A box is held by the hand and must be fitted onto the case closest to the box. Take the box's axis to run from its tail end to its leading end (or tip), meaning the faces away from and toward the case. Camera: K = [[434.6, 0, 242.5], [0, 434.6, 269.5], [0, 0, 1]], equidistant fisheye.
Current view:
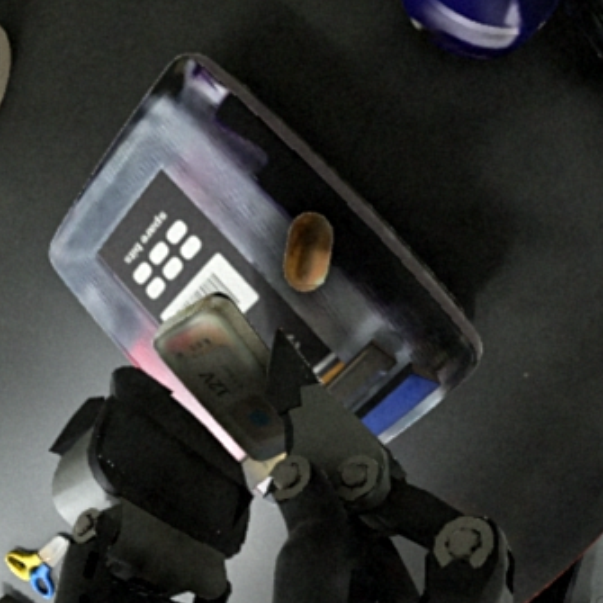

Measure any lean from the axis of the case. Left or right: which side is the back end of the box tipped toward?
Right
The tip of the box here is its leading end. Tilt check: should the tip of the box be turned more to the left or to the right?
right
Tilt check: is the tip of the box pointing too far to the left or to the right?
left
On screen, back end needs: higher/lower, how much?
Higher, 14.2°
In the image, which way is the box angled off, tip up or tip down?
Tip up
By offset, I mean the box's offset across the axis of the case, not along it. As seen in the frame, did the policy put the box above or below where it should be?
Below
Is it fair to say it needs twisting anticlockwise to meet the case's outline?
Yes
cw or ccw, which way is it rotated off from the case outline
cw
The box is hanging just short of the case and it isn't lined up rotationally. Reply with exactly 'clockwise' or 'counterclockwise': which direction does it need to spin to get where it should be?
counterclockwise
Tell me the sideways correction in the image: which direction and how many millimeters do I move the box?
Left, 13.1 mm
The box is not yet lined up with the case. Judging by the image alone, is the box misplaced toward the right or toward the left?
Toward the right
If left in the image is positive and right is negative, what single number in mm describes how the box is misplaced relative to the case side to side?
-13.1 mm
